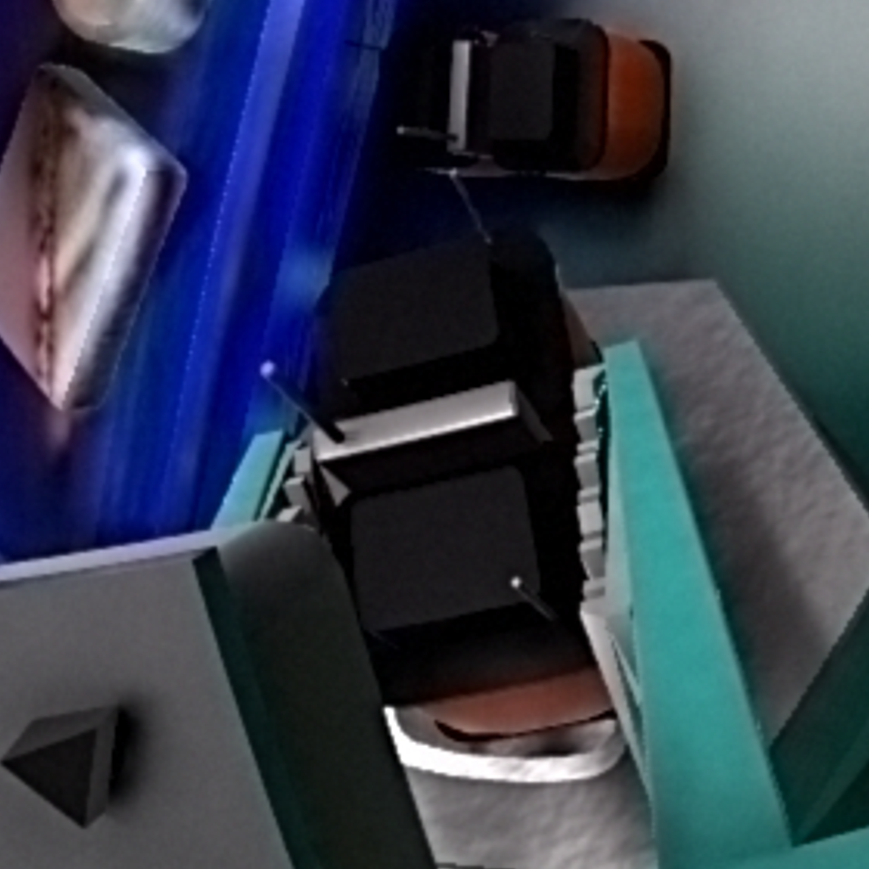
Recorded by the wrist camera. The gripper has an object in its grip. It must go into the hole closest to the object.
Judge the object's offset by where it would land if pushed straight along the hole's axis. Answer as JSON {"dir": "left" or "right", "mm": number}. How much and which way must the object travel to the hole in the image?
{"dir": "left", "mm": 4}
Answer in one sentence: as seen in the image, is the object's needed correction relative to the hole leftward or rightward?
Its needed correction is leftward.
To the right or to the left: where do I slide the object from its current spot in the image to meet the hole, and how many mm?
To the left, 4 mm
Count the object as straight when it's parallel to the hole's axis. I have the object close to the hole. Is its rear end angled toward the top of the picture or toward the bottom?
Bottom
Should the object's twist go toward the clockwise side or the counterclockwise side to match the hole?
clockwise
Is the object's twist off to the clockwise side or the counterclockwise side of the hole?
counterclockwise
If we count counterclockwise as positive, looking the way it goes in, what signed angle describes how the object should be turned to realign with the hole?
-15°
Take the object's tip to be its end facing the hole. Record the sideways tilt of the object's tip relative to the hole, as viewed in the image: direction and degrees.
Left, 3°
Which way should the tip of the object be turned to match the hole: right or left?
Right
